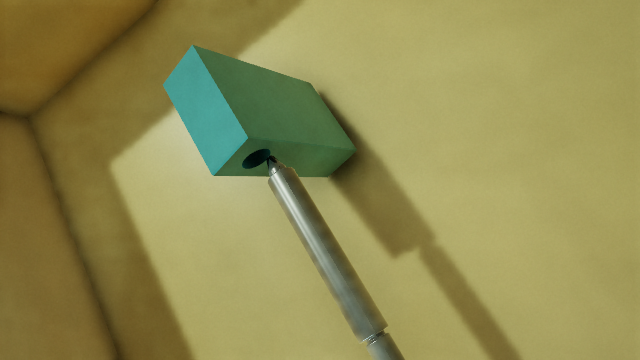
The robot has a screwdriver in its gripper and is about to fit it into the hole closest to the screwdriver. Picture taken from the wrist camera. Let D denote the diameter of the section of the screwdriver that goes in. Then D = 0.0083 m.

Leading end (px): (269, 156)
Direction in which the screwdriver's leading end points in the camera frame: [-0.50, -0.79, 0.36]
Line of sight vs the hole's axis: 64°
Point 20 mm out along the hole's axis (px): (290, 215)
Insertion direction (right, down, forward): [-0.51, -0.79, 0.33]
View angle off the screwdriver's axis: 63°
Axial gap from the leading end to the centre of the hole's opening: 2 mm
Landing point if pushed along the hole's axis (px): (265, 149)
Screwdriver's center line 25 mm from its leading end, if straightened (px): (313, 229)

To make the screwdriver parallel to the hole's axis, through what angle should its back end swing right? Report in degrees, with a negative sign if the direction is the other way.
+1

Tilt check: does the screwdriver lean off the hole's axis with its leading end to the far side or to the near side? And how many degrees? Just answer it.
1° to the far side

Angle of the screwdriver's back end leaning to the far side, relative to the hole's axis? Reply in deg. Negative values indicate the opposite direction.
-1

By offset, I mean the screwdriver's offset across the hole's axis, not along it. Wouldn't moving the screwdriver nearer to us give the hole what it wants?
No

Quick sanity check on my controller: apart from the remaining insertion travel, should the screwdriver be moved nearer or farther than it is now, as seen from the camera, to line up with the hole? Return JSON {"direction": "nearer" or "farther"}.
{"direction": "farther"}
